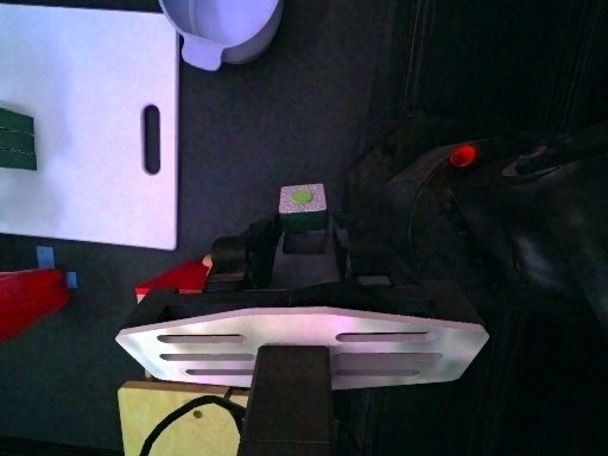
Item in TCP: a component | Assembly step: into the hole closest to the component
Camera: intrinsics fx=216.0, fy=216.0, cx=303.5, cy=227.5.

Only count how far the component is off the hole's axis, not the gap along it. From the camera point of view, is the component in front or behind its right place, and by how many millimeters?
In front, 3.3 mm
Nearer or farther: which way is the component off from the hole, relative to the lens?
Nearer
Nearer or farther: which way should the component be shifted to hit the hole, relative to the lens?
Farther
